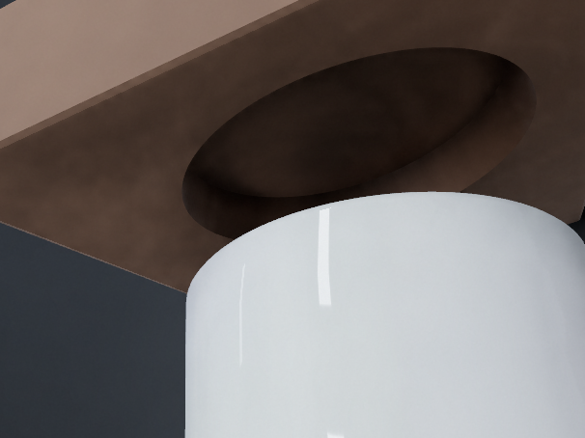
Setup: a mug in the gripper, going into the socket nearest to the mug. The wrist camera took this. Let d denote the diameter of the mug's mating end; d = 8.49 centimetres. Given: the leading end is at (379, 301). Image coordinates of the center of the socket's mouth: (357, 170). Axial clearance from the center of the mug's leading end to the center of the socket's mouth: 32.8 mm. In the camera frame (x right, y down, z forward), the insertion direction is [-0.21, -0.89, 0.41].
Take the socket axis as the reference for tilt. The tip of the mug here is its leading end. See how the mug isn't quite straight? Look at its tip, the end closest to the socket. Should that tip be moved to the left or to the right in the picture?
Left
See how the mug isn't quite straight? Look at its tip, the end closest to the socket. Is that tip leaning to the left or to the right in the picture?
Right
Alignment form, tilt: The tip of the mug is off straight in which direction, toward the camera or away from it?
The tip is off straight by 11° away from the camera.
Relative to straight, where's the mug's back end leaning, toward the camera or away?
It's leaning toward the camera.
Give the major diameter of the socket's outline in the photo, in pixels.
367
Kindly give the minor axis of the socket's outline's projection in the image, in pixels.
166
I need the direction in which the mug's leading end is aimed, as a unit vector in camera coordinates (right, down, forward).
[-0.04, -0.83, 0.56]
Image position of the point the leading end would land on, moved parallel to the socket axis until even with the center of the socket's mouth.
(341, 174)
